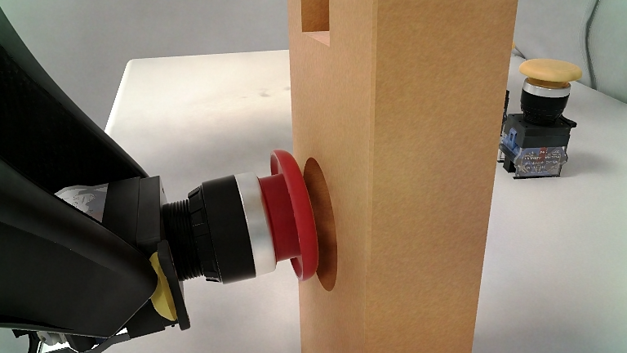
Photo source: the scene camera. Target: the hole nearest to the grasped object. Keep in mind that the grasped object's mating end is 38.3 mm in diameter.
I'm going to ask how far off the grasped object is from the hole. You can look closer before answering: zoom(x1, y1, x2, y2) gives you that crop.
zoom(50, 13, 390, 353)
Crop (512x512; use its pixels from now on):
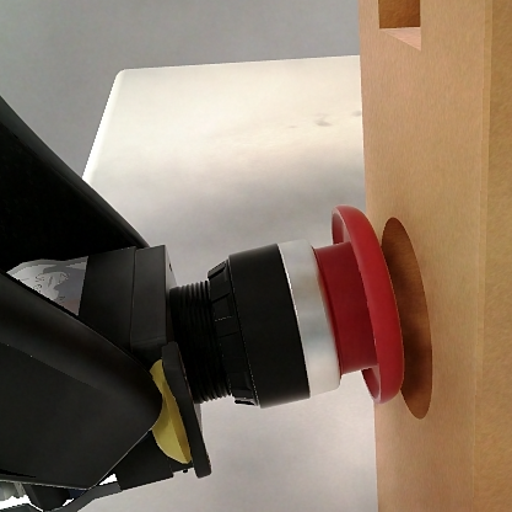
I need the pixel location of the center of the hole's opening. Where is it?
[403, 317]
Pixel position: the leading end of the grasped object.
[383, 297]
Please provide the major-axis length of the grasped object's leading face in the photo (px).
184 px
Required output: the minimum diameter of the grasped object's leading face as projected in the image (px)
30 px
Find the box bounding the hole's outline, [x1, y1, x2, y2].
[380, 217, 432, 418]
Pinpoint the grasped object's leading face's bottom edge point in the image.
[404, 388]
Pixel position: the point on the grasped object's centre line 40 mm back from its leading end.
[171, 346]
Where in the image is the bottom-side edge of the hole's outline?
[417, 418]
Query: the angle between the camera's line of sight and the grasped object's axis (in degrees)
81°
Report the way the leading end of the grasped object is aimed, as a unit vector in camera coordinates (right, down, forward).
[0.96, -0.21, 0.19]
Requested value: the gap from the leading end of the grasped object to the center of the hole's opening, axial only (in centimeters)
0.39 cm
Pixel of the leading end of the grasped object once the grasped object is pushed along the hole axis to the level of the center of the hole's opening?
[403, 295]
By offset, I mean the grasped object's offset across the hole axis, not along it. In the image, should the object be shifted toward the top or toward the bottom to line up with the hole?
Toward the bottom
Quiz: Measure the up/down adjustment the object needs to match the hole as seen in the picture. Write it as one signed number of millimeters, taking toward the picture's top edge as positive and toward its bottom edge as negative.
-4.2 mm
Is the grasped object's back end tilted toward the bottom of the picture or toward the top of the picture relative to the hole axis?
down
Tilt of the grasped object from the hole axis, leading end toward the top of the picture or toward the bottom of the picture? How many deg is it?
up, 5°
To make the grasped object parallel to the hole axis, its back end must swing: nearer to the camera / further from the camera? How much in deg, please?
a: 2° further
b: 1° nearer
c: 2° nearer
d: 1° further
c
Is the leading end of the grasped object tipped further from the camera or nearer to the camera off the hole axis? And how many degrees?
nearer, 2°
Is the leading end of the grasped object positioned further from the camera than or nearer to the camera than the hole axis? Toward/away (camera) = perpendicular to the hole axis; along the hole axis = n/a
nearer
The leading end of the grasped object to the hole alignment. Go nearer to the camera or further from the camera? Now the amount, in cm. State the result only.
further, 0.30 cm
